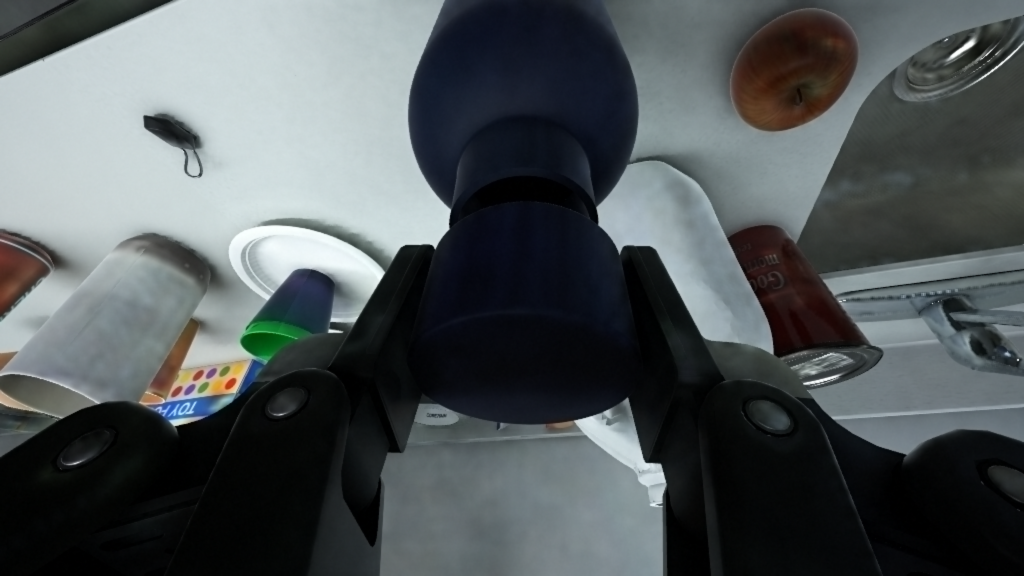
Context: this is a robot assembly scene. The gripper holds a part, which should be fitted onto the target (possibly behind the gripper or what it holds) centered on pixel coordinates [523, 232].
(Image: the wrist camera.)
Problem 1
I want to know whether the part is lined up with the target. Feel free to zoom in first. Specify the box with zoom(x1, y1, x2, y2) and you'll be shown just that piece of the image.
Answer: zoom(350, 140, 670, 460)
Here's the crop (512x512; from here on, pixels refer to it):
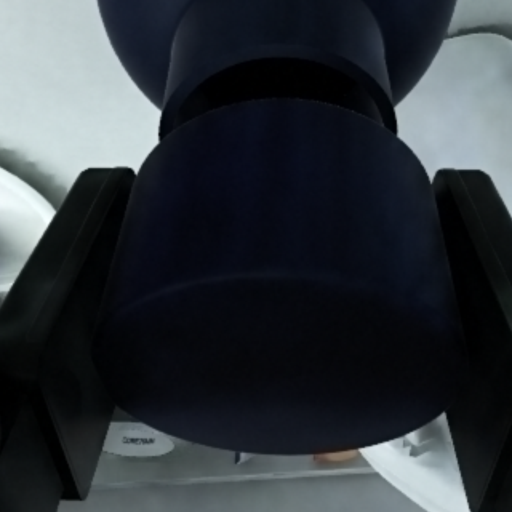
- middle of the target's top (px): (277, 147)
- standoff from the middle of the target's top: 12.9 mm
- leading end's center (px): (280, 219)
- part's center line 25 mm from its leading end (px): (276, 377)
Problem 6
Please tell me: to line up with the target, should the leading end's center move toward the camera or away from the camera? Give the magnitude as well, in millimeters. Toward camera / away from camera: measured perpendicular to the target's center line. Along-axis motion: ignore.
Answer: toward, 1.7 mm
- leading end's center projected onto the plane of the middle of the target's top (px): (280, 155)
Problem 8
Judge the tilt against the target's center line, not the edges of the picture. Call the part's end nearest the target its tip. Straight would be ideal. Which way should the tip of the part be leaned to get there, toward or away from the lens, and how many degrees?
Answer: Toward the lens, 4°
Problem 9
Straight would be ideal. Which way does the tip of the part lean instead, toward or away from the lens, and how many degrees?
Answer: Away from the lens, 4°
